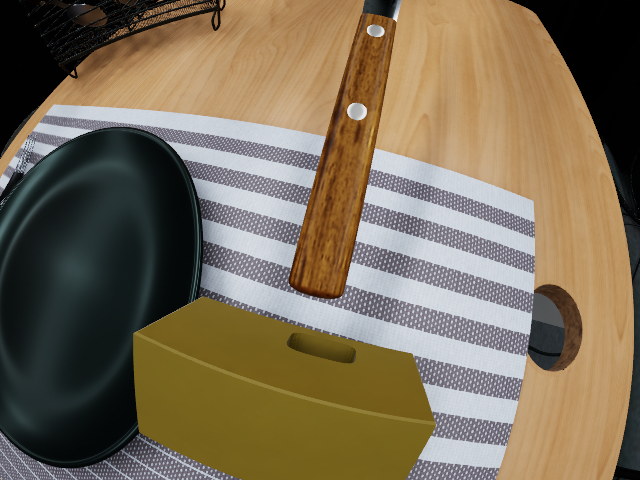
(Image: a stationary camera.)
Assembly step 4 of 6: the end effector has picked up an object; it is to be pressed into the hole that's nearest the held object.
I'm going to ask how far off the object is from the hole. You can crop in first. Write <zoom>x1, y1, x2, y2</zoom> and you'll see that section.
<zoom>120, 80, 410, 370</zoom>
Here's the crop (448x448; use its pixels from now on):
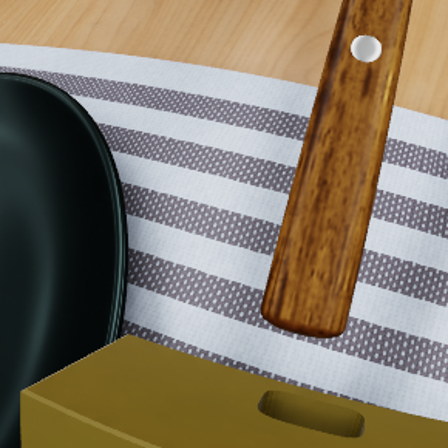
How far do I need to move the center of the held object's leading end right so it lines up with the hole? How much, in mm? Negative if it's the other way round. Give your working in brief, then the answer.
Leading end at [299, 334], hole at [312, 413]
Gap along the axis ≈ 11.5 mm
Pushed straight in, it lands at [287, 386]
Its miss has a component of 30.9 px left
Scale that way ≈ 5.21 px/mm
Offset = 30.9 / 5.21 = 5.9 mm
Final answer: 5.9
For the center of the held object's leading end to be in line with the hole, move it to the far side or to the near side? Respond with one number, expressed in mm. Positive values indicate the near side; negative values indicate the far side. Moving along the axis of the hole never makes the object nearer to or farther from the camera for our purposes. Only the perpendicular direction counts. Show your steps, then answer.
Leading end at [299, 334], hole at [312, 413]
Gap along the axis ≈ 11.5 mm
Pushed straight in, it lands at [287, 386]
Its miss has a component of 19.5 px to the far side
Scale that way ≈ 2.16 px/mm
Offset = 19.5 / 2.16 = 9.0 mm
Final answer: 9.0
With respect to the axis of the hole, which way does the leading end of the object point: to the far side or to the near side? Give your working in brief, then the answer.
If it were straight, the object would be seen about 73° from end-on
It's seen about 80° from end-on
Its tail end leans 80 - 73 = 7° to the far side, so its leading end points to the near side
Final answer: Near side
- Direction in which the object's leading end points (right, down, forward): [-0.23, 0.97, 0.00]
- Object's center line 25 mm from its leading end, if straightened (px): [329, 207]
